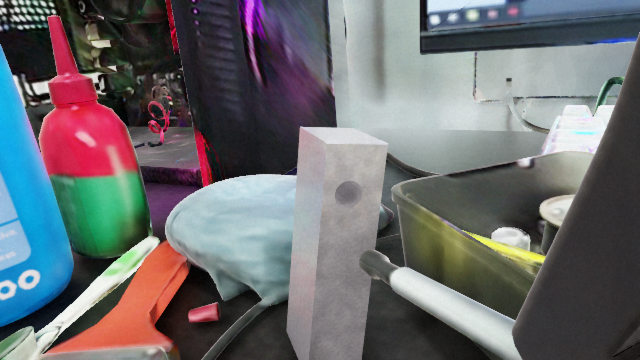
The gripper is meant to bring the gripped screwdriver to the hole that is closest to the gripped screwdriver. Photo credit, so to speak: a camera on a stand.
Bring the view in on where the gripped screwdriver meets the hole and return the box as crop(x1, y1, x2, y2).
crop(260, 140, 460, 340)
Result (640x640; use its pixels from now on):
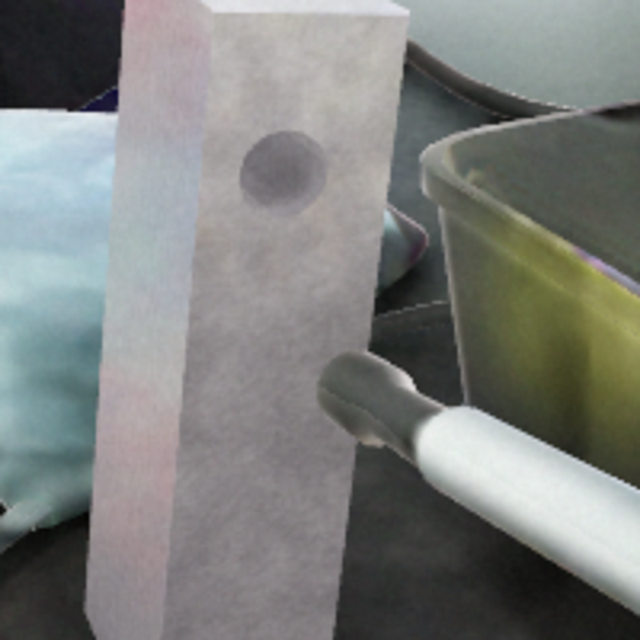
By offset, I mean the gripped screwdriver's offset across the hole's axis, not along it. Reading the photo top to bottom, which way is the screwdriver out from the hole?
Toward the bottom
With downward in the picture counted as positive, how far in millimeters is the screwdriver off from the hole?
+8 mm
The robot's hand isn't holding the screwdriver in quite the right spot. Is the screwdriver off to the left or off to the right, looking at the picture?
It's off to the left.
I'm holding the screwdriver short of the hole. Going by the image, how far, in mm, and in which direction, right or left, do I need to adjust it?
5 mm, right
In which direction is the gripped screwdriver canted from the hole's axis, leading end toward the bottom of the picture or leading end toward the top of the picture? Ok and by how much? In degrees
down, 10°
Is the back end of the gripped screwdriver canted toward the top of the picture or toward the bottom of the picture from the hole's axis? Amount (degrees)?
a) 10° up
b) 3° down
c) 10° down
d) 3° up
a
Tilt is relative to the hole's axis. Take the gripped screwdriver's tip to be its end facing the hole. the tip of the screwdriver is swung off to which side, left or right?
left
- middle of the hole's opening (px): x=283, y=175
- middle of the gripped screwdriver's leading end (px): x=348, y=386
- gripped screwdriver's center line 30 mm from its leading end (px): x=618, y=539
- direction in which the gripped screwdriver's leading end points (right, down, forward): [-0.39, -0.11, 0.91]
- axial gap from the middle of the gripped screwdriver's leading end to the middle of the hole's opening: 25 mm
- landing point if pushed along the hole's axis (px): x=233, y=264
